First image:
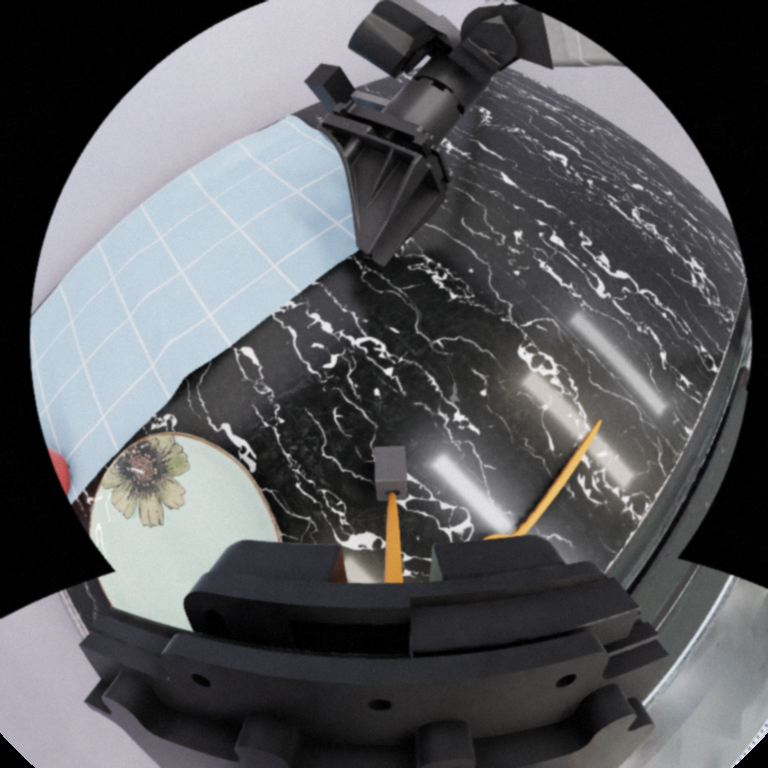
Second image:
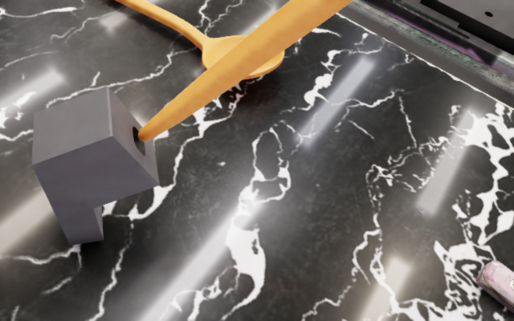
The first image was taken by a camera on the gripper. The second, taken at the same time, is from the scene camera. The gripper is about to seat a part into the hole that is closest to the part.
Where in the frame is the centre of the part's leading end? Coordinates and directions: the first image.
(392, 493)
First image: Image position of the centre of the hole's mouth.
(392, 493)
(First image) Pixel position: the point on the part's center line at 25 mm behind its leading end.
(392, 521)
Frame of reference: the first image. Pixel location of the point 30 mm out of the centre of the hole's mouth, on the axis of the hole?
(394, 536)
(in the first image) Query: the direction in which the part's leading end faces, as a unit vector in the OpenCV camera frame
[0.01, -0.42, 0.91]
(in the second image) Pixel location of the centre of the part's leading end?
(139, 138)
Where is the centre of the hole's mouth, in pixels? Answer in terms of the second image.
(139, 141)
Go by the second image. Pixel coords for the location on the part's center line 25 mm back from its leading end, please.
(194, 96)
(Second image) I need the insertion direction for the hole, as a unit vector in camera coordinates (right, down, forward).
[-0.94, 0.33, 0.07]
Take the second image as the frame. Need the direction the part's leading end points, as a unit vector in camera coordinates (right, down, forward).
[-0.77, 0.49, 0.41]
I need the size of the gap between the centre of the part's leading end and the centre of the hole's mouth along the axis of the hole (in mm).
0.9
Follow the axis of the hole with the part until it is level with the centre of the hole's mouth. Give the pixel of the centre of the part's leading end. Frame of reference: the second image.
(137, 139)
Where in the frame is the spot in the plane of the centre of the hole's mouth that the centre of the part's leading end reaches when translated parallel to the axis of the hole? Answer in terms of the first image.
(392, 492)
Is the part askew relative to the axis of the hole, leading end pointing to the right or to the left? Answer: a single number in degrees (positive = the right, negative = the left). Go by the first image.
1
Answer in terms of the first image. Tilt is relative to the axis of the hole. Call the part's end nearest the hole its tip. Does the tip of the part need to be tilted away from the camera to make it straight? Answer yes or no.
no
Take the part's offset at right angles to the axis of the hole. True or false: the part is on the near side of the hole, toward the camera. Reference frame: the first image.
True
